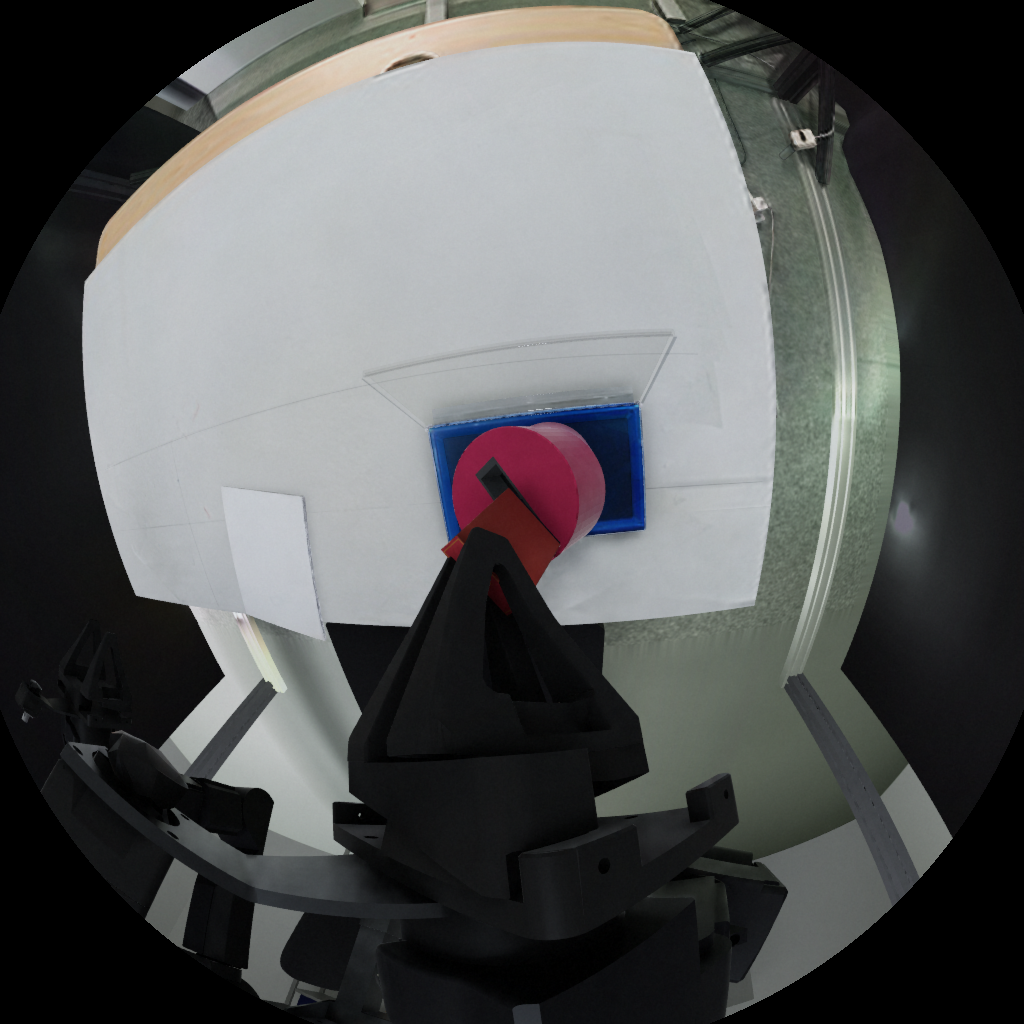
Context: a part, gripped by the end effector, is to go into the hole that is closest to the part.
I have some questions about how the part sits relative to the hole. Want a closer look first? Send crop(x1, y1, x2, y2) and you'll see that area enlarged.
crop(470, 440, 650, 620)
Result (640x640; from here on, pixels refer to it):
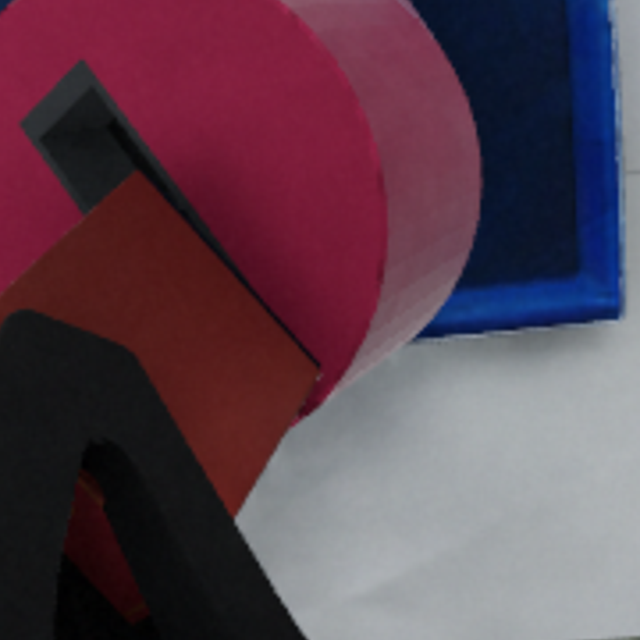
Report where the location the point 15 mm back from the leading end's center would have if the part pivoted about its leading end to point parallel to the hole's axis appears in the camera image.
(142, 317)
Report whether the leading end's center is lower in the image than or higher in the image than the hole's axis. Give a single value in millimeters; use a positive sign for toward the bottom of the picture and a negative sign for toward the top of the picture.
11.5
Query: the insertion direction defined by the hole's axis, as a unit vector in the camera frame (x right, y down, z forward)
[0.50, -0.18, 0.85]
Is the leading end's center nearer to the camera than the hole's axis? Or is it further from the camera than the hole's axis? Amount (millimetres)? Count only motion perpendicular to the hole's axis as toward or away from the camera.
Nearer, 9.2 mm
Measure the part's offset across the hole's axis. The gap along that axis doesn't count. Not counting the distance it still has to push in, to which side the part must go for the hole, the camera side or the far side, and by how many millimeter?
To the far side, 9.2 mm.
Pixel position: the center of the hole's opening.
(138, 213)
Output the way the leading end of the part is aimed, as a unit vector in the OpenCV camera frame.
[0.39, -0.42, 0.82]
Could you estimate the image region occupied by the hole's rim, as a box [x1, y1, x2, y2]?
[38, 85, 246, 342]
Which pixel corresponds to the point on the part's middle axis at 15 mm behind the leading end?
(157, 349)
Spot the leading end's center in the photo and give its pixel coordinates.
(206, 289)
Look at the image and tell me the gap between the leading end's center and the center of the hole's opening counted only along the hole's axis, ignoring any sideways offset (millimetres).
6.7 mm
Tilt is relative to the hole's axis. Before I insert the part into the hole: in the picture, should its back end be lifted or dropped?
Lifted
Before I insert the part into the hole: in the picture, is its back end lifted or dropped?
Dropped
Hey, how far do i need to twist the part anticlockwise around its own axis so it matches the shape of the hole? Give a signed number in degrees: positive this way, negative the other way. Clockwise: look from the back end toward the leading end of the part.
2
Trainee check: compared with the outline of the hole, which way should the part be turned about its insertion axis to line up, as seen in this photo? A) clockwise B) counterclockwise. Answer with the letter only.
B
